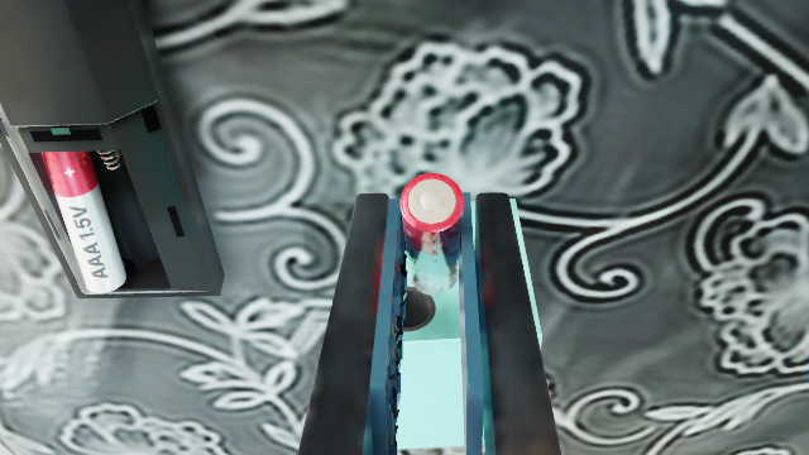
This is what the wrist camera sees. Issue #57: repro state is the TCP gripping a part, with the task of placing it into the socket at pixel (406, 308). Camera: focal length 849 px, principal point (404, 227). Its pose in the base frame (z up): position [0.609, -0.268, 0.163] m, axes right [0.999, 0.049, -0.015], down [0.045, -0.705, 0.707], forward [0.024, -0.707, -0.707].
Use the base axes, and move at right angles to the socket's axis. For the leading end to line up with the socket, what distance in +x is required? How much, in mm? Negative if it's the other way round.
-6.5
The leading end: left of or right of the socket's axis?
Right
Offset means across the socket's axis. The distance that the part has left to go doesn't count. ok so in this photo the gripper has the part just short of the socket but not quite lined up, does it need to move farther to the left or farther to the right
farther to the left
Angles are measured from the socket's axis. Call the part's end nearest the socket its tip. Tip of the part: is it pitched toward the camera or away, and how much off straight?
Away, 27°
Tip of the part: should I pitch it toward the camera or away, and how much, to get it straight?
Toward, 27°
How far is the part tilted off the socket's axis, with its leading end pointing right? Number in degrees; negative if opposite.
1
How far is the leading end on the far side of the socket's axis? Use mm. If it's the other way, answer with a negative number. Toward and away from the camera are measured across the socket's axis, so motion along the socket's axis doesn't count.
-7.1
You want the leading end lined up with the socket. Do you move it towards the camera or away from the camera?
Away
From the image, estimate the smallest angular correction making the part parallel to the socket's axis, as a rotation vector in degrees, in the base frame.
[-27, -2, 0]
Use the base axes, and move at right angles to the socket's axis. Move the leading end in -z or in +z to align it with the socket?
-z
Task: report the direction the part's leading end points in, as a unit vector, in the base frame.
[0.08, -0.89, -0.45]
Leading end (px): (434, 272)
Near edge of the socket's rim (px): (406, 327)
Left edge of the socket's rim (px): (382, 309)
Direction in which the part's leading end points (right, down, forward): [0.04, 0.31, 0.95]
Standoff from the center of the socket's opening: 20.1 mm
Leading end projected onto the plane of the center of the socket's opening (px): (435, 331)
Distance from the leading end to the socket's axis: 9.5 mm
